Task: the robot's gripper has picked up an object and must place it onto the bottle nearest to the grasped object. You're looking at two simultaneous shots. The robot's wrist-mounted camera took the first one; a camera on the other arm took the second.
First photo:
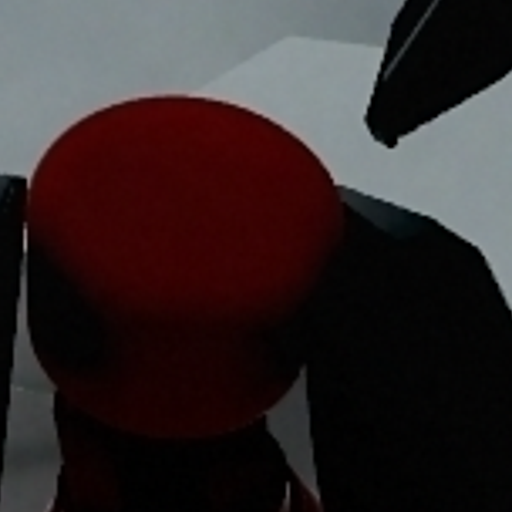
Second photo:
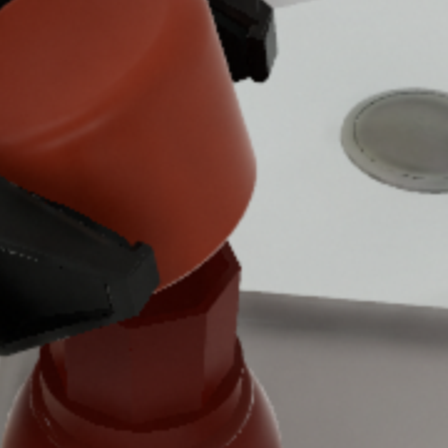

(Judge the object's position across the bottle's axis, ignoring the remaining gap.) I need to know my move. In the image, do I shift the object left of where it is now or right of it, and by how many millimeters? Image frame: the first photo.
Left of it, 2 mm
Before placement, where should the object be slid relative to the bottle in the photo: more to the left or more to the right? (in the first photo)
It should be slid more to the left.
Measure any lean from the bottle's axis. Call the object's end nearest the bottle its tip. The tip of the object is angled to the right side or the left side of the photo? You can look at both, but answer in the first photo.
It is angled to the left side.
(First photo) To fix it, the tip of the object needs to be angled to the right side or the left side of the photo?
It needs to be angled to the right side.
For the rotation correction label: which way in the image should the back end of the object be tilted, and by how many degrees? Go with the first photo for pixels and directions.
Left, 10°
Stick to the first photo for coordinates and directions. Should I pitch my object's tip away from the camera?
No.
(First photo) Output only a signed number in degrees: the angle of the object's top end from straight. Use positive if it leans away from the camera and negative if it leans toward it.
-19
